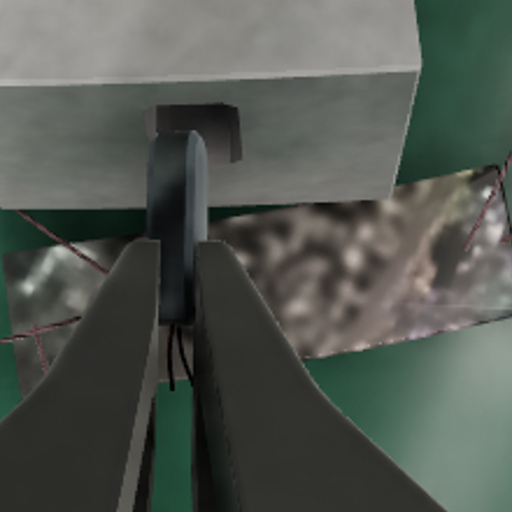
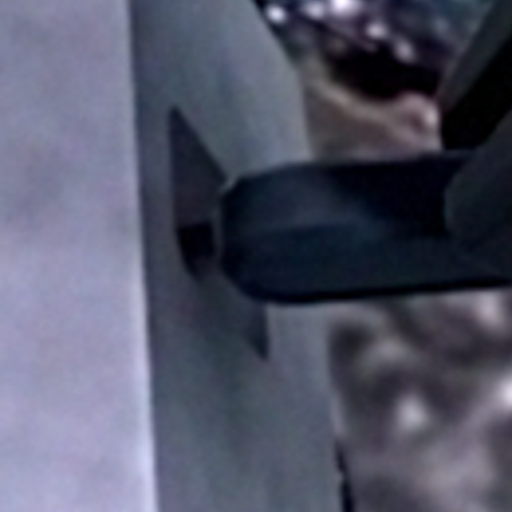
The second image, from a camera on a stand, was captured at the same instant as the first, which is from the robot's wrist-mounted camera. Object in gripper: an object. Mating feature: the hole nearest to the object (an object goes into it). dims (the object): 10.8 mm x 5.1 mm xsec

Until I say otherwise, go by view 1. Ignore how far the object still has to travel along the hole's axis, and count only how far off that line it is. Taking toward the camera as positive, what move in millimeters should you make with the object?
-2 mm
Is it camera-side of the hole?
Yes.
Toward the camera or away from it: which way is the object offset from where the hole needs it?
Toward
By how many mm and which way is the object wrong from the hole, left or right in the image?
2 mm left
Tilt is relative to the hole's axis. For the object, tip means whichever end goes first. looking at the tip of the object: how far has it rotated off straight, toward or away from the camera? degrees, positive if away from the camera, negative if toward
-11.4°
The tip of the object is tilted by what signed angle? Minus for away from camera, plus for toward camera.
+11.4°
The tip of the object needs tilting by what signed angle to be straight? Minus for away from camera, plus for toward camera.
-11.4°
